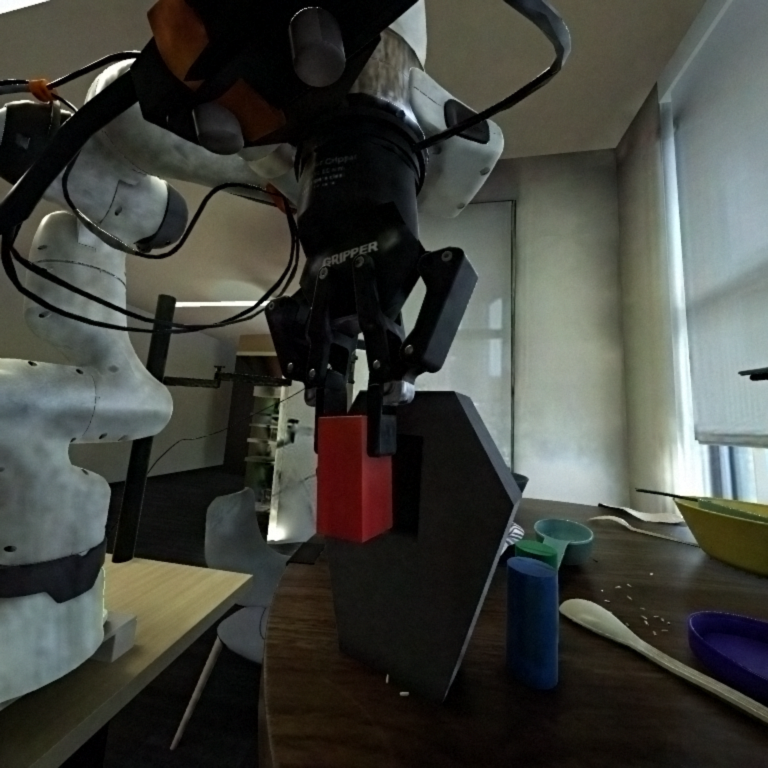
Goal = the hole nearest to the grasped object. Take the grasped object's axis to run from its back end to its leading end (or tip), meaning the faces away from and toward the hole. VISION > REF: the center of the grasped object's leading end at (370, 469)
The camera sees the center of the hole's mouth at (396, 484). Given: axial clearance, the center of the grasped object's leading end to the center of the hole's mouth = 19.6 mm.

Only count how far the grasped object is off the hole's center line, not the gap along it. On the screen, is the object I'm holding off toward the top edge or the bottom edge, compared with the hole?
top
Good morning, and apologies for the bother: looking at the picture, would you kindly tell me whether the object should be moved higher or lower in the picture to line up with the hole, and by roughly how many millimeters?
Lower, by 11.8 mm
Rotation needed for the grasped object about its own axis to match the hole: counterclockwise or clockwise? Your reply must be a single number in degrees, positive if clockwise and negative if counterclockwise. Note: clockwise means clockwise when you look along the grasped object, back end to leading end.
+5
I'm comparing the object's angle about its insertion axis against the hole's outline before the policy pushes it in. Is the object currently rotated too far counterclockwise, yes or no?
Yes.
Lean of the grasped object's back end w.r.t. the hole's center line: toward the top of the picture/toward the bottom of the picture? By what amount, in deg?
down, 1°
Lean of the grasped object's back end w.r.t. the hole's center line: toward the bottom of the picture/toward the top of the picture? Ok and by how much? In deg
down, 1°
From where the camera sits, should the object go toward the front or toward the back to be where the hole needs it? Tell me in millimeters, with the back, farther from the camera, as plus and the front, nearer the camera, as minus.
-4.2 mm
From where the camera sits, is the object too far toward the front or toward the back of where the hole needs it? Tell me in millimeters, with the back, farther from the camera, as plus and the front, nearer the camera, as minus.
+4.2 mm
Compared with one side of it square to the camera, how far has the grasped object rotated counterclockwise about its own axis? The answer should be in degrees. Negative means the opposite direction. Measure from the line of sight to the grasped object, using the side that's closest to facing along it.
-12
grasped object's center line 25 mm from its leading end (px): (343, 474)
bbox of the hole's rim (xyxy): [371, 432, 423, 543]
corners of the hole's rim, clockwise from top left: (378, 432), (423, 436), (417, 543), (371, 530)
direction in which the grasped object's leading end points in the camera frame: [0.52, 0.12, 0.84]
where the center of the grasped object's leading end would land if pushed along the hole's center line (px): (387, 466)
